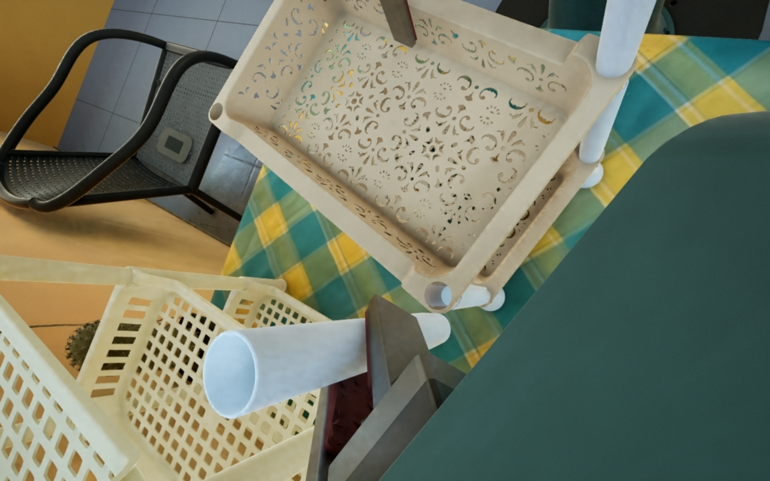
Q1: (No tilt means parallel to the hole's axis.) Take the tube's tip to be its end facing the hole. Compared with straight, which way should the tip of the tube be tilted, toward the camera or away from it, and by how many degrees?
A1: Away from the camera, 5°

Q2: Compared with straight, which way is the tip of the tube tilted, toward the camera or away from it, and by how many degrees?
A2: Toward the camera, 5°

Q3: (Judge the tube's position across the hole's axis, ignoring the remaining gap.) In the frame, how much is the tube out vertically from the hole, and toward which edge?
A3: 17.2 mm, toward the bottom edge

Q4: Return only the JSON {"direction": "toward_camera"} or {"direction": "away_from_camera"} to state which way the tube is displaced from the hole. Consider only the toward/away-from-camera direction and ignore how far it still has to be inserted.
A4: {"direction": "toward_camera"}
